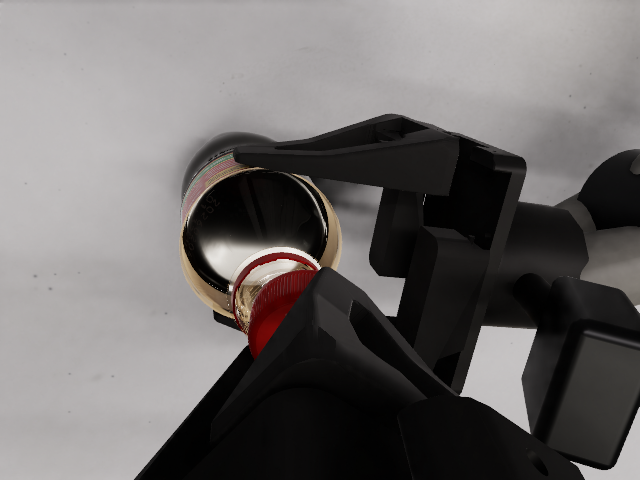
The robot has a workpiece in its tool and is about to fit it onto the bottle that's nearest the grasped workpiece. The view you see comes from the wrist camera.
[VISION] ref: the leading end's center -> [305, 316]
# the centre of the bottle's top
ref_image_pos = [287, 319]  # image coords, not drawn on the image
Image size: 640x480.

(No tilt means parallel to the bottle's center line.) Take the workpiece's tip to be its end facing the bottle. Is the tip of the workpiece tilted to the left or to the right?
The tip is tilted to the right.
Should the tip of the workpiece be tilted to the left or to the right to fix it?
The tip should be tilted to the left.
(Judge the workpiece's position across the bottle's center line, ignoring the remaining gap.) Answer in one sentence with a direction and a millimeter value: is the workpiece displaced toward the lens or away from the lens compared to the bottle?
It is displaced 4.5 mm toward the lens.
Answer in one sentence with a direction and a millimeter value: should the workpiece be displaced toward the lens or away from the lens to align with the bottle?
It should be displaced 4.5 mm away from the lens.
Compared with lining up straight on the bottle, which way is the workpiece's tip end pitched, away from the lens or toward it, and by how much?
Toward the lens, 2°
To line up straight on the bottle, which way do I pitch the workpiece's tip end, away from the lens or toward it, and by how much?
Away from the lens, 2°
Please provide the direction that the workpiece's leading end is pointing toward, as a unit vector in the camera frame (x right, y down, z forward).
[-0.02, -0.44, 0.90]
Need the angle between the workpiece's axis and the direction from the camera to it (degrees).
34°
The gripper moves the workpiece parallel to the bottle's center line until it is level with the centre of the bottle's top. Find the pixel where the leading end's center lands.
[299, 300]
